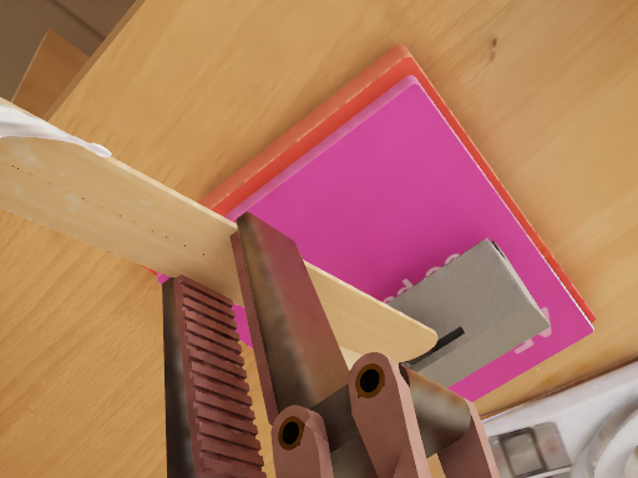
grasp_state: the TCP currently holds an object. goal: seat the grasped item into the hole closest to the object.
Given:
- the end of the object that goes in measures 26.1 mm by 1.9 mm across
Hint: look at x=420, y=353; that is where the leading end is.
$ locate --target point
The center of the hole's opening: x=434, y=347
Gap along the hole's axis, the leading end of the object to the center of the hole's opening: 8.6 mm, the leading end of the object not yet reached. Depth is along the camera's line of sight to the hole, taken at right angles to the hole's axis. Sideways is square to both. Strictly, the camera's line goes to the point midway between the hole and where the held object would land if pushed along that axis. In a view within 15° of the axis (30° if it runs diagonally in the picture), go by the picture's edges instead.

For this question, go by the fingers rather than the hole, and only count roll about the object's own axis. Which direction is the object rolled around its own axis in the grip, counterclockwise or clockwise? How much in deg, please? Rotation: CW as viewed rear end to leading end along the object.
Clockwise, 6.3 degrees
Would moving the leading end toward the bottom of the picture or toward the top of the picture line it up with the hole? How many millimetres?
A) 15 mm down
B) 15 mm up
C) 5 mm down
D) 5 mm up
D
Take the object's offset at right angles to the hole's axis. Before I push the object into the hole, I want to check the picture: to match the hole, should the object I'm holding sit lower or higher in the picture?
higher
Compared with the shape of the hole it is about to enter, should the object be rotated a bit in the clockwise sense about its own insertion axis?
No
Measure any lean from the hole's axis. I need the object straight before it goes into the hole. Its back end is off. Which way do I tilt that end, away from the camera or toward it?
Toward the camera.
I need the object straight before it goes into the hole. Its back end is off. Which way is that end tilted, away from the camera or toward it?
Away from the camera.
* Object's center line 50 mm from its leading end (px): x=350, y=320
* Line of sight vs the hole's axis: 24.6 degrees
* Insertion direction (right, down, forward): [0.51, 0.36, 0.78]
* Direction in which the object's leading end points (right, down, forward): [0.60, 0.36, 0.72]
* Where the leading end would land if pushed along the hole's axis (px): x=428, y=358
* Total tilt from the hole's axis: 6.1 degrees
